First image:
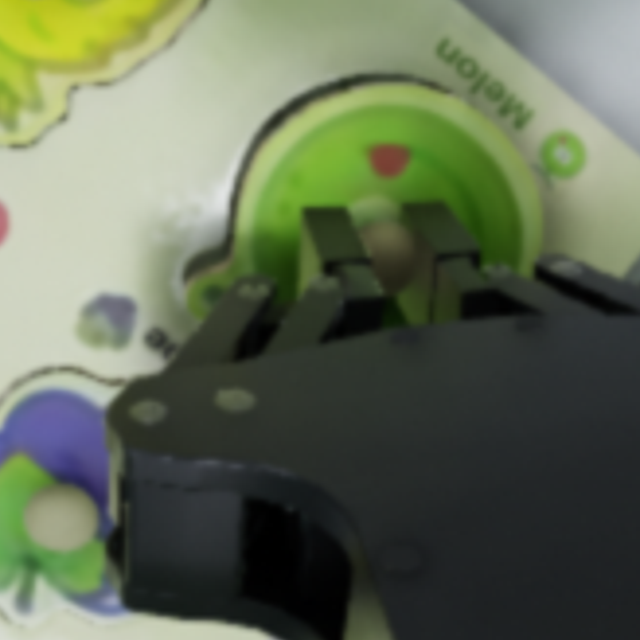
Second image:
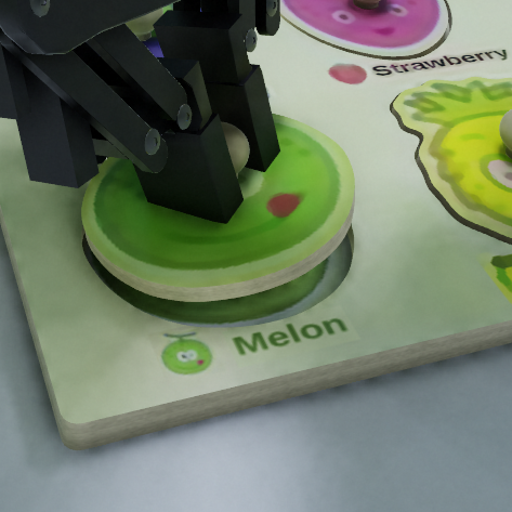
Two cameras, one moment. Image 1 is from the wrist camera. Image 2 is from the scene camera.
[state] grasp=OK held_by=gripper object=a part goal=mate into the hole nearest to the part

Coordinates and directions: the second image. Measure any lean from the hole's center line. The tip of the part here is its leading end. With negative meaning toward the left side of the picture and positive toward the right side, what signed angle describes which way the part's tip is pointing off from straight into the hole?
+10°

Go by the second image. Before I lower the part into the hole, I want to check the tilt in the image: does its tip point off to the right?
Yes

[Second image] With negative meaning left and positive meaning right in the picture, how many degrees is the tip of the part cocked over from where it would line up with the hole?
10°

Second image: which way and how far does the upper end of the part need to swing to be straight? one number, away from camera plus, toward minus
+2°

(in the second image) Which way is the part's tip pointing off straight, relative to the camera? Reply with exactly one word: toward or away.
away

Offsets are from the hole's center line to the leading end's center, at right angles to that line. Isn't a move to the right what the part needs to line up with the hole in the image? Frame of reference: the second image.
Yes

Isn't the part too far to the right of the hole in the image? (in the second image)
No

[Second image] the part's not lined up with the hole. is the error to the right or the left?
to the left
